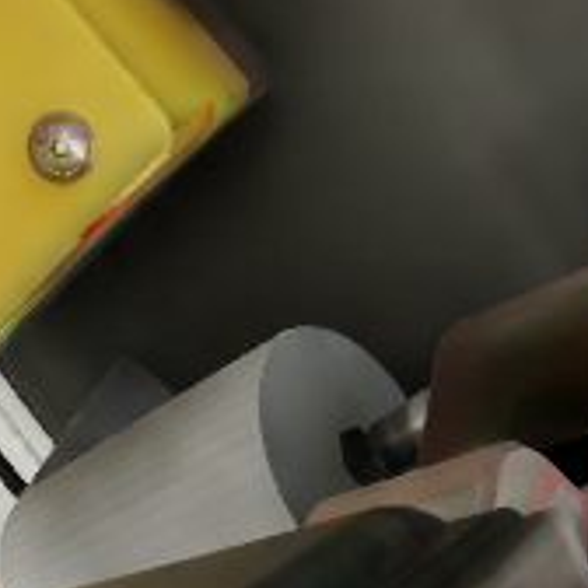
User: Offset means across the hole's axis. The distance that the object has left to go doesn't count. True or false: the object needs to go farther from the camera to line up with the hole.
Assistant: False

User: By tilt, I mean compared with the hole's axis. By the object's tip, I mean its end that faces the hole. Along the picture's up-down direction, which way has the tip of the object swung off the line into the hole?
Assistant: Downward

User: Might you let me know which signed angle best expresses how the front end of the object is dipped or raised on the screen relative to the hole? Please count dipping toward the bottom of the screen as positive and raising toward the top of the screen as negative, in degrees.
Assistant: +6°

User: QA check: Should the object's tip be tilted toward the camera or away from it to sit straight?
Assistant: The tip should be tilted 8° away from the camera.
